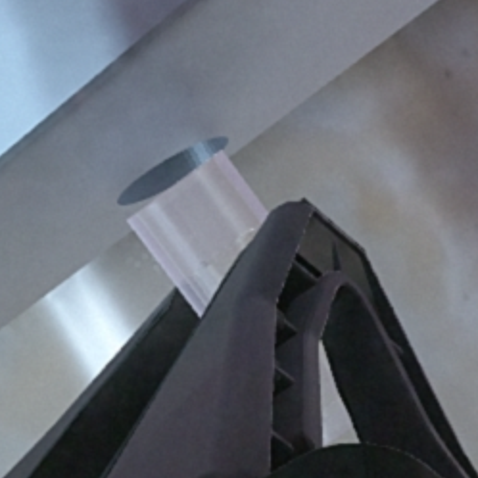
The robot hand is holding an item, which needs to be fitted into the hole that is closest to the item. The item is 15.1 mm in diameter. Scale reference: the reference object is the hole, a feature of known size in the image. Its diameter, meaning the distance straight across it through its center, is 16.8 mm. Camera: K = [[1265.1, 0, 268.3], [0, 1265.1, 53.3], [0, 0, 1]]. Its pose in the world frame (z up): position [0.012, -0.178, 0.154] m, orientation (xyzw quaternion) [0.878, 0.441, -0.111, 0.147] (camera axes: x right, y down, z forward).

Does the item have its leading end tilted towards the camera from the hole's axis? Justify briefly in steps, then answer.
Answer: If it were straight, the item would be seen about 78° from end-on
It's seen about 90° from end-on
Its tail end leans 90 - 78 = 12° away from the camera, so its leading end points towards the camera
Answer: Yes

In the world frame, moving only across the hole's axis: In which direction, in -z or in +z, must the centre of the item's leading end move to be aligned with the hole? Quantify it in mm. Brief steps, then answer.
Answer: Move right ≈ 0.8 mm, along [0.09, 0.88, -0.46]
Move away from the camera ≈ 3.8 mm, along [0.17, -0.47, -0.86]
z: 0.8 × -0.46 + 3.8 × -0.86 = -3.6 mm
Answer: -z, 3.6 mm

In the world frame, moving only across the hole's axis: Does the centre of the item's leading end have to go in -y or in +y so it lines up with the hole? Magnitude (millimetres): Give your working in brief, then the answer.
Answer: Move right ≈ 0.8 mm, along [0.09, 0.88, -0.46]
Move away from the camera ≈ 3.8 mm, along [0.17, -0.47, -0.86]
y: 0.8 × 0.88 + 3.8 × -0.47 = -1.1 mm
Answer: -y, 1.1 mm

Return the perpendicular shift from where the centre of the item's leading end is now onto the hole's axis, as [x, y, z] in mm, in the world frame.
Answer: [0.7, -1.1, -3.7]

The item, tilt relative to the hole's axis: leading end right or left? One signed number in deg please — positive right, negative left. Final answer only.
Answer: -6

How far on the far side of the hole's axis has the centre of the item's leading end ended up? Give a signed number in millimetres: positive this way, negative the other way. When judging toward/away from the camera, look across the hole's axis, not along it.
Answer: -3.8

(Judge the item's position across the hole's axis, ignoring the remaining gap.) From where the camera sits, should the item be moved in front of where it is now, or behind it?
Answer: behind

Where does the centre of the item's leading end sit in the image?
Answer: (174, 184)

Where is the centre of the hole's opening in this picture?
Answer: (173, 171)

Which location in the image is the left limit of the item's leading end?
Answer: (126, 220)

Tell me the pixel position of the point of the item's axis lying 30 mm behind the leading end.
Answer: (313, 374)

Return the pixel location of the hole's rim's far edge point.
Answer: (179, 182)

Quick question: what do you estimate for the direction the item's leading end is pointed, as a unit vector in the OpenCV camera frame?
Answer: [-0.60, -0.80, 0.03]

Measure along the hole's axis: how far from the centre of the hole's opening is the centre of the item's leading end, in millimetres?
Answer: 2.4 mm

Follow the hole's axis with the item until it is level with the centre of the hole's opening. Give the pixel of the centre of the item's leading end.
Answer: (165, 168)
